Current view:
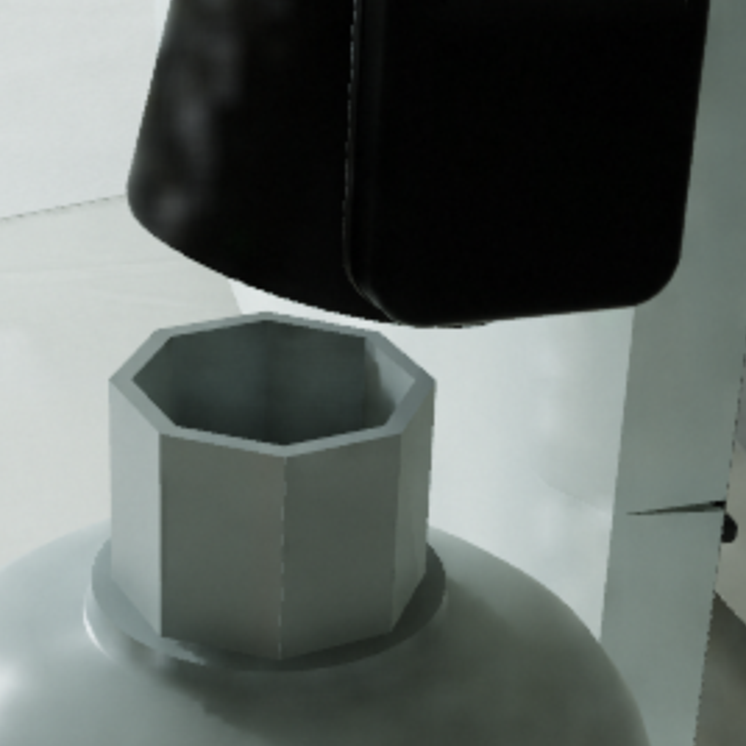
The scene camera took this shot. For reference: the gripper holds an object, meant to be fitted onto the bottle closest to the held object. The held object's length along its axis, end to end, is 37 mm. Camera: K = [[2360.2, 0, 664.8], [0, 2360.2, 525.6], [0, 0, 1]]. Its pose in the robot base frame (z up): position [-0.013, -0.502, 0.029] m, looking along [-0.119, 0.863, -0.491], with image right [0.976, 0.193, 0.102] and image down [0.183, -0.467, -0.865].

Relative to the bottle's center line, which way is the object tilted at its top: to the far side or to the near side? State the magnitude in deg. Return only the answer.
8° to the far side
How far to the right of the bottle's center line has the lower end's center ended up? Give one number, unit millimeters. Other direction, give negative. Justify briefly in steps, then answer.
Lower end at (320, 256), bottle at (275, 379)
Gap along the axis ≈ 8.7 mm
Pushed straight on, it lands at (317, 369)
Its miss has a component of 41.6 px right
Scale that way ≈ 14.37 px/mm
Offset = 41.6 / 14.37 = 2.9 mm
=> 2.9
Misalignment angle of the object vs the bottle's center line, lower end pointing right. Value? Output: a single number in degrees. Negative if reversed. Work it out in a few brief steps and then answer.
Lower end at (320, 256)
10 mm back along its center line: (359, 118)
If it were straight, that would be at (325, 118)
The difference has a component of 34.1 px right
At about 15.0 px/mm, that's 34.1 / 15.0 = 2.3 mm
Its top leans asin(2.3 / 10) = 13° that way, so its lower end points left
=> -13
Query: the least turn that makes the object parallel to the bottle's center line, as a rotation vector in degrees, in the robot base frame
[11, -10, 0]
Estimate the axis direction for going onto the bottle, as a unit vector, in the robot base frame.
[0.00, 0.00, -1.00]
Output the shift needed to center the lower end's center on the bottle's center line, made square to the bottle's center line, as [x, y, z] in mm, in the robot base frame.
[-2.2, -2.7, 0.0]
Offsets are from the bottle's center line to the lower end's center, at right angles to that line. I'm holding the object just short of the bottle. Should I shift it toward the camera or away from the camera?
I should shift it toward the camera.
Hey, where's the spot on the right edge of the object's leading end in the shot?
(512, 308)
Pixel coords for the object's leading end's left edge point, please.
(121, 202)
